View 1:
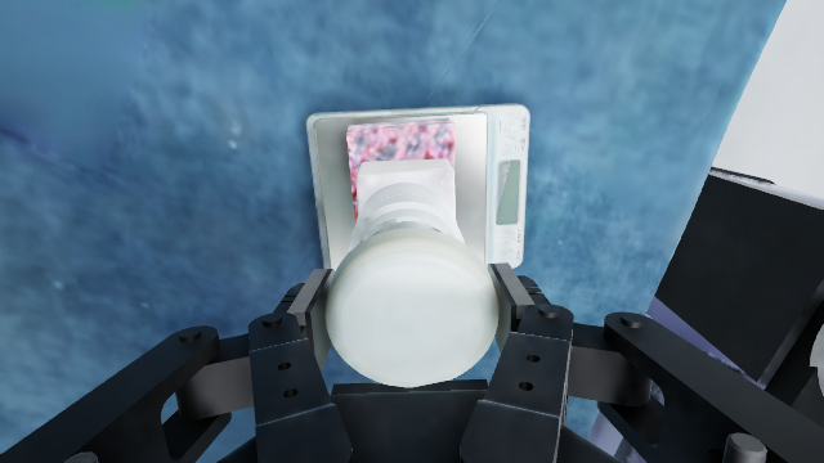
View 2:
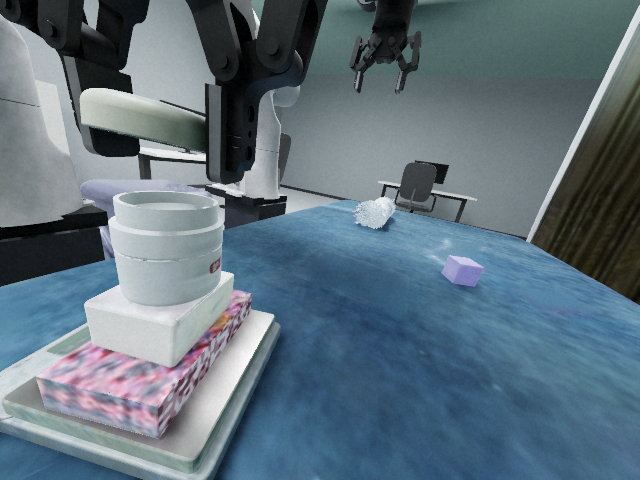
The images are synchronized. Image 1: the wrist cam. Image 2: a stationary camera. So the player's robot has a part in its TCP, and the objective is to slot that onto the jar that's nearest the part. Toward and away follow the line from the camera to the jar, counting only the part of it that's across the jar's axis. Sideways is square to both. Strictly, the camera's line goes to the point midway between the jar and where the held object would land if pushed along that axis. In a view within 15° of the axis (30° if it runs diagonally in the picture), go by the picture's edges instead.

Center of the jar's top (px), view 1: (408, 269)
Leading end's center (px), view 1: (411, 301)
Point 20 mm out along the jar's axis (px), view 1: (410, 293)
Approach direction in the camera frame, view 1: [-0.04, -0.34, 0.94]
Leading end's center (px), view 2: (166, 144)
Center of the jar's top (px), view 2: (171, 199)
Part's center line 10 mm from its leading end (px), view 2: (167, 121)
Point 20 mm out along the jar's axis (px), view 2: (168, 158)
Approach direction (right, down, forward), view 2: [-0.16, 0.93, 0.32]
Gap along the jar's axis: 2.62 cm
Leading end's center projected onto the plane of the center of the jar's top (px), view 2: (170, 199)
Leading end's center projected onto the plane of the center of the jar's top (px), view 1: (409, 268)

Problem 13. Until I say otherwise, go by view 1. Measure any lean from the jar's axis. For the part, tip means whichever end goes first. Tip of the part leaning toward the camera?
Yes

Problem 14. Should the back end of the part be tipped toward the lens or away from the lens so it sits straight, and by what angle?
Toward the lens, 5°

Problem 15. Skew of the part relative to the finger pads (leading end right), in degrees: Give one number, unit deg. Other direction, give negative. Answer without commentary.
0

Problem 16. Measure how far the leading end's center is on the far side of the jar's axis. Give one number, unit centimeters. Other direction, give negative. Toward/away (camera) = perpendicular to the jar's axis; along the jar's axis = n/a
-0.03

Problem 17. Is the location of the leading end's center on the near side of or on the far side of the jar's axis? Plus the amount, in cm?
0.03 cm to the near side

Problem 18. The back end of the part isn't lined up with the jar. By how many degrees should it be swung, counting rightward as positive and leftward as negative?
+2°

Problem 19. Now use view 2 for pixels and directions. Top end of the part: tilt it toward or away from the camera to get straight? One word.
toward

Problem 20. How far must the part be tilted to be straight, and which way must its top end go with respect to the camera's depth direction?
2 degrees, top end toward the camera
